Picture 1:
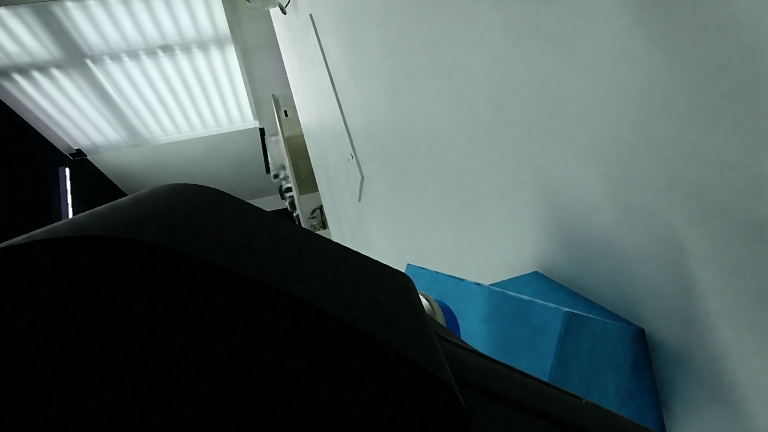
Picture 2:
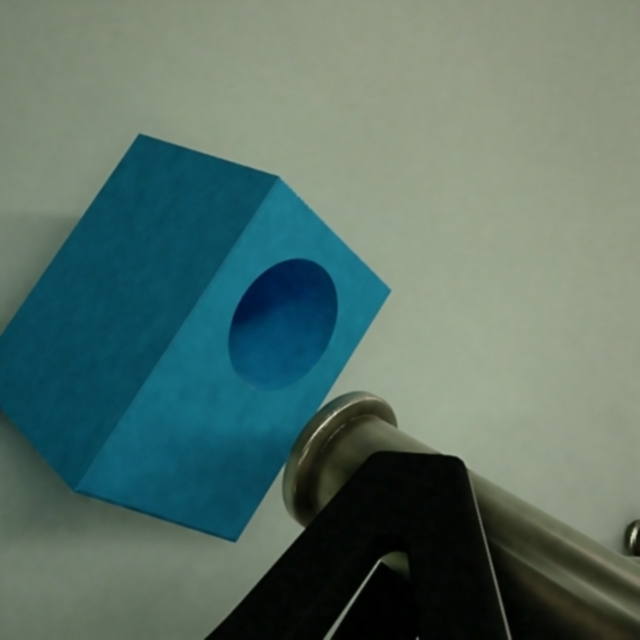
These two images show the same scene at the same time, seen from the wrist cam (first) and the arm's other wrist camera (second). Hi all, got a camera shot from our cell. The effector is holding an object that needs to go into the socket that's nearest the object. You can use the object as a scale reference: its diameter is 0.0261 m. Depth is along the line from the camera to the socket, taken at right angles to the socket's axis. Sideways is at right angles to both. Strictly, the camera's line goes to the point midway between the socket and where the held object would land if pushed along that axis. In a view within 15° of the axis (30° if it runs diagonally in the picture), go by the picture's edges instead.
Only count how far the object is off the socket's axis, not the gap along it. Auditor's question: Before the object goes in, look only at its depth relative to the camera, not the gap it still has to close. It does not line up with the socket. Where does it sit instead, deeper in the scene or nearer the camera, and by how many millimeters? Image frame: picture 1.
Nearer the camera, 16.5 mm
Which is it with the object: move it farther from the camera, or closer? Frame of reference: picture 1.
Move it farther from the camera, 16.5 mm.
